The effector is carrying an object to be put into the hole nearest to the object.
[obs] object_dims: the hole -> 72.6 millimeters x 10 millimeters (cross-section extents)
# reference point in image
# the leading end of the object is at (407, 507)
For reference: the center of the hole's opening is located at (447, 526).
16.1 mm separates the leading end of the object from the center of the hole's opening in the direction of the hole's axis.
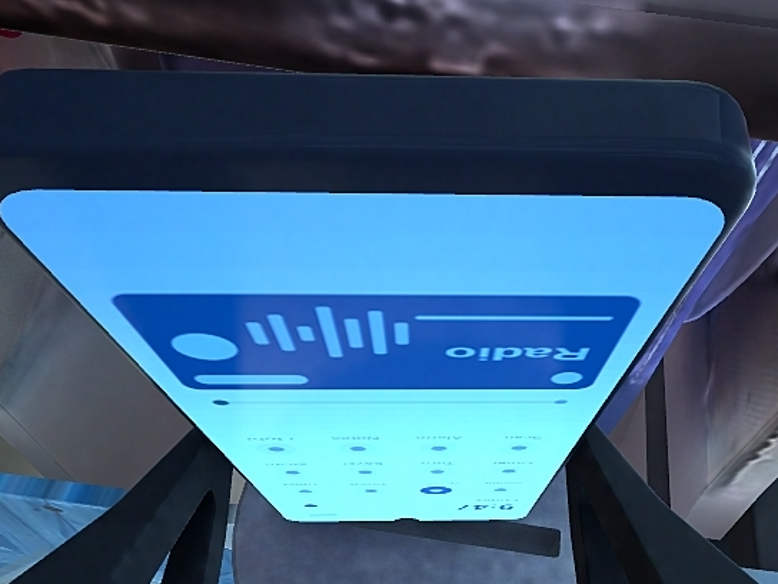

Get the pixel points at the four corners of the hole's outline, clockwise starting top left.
(337, 494), (561, 529), (559, 559), (330, 523)
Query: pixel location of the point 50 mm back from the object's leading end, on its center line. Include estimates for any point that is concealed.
(402, 461)
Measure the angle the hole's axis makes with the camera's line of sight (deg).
23 deg
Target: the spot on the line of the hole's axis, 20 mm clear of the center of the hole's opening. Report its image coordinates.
(453, 500)
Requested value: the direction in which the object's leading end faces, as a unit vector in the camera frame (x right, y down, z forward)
[-0.04, 0.34, 0.94]
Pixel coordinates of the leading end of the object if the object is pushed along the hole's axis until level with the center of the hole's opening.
(405, 528)
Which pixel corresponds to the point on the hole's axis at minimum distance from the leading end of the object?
(452, 505)
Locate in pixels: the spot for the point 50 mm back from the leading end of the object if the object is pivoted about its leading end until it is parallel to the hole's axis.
(414, 420)
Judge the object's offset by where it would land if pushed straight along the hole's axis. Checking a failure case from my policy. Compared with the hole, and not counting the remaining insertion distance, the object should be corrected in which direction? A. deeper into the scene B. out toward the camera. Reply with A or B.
A
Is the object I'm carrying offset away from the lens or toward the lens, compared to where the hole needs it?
It's offset toward the lens.
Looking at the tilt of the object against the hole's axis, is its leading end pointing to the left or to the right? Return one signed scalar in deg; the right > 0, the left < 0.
+1
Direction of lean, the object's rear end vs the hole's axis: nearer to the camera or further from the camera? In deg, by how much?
nearer, 12 deg
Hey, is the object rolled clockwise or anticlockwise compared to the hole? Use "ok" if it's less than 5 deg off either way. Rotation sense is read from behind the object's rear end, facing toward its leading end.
anticlockwise
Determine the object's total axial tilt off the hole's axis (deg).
12 deg
